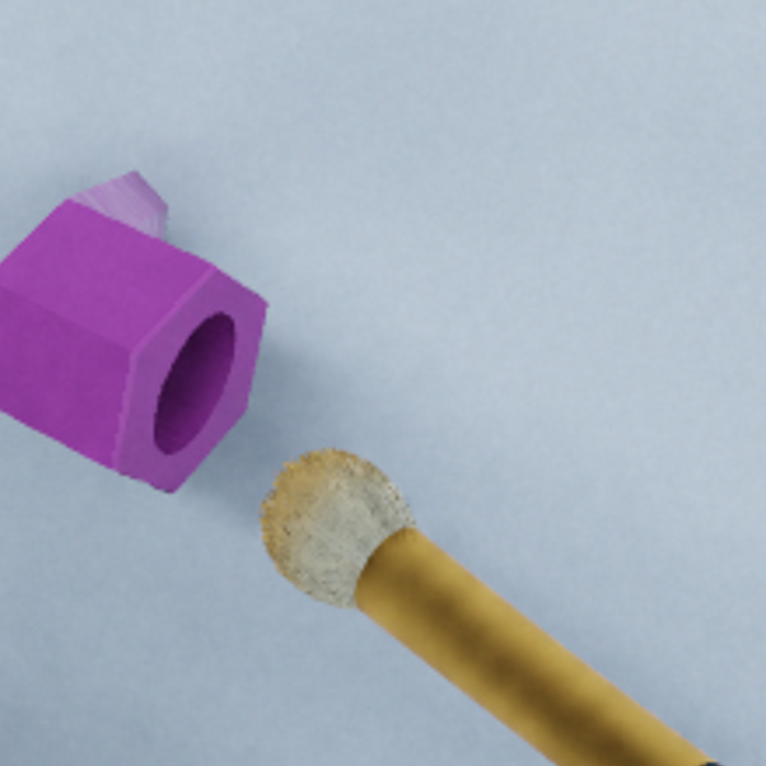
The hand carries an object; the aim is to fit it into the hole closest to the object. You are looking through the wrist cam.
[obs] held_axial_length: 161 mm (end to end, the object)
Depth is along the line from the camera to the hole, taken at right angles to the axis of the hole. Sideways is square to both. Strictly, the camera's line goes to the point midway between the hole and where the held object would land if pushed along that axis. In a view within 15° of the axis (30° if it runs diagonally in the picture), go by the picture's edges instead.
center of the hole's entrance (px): (195, 384)
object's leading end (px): (286, 483)
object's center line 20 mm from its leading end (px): (423, 594)
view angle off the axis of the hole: 62°
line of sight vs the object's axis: 46°
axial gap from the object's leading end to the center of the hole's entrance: 13 mm
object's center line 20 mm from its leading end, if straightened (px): (481, 575)
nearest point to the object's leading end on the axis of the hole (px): (311, 439)
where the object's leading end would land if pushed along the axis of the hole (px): (170, 426)
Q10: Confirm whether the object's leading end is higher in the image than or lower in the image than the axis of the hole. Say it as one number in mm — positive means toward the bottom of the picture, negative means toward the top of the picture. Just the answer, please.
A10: 5
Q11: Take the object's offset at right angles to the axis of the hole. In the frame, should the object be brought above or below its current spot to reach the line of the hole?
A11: Above
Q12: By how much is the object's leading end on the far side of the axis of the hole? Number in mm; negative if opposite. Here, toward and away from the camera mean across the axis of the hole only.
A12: -1
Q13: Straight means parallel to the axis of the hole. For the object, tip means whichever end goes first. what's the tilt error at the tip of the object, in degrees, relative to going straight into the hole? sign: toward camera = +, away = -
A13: -20°
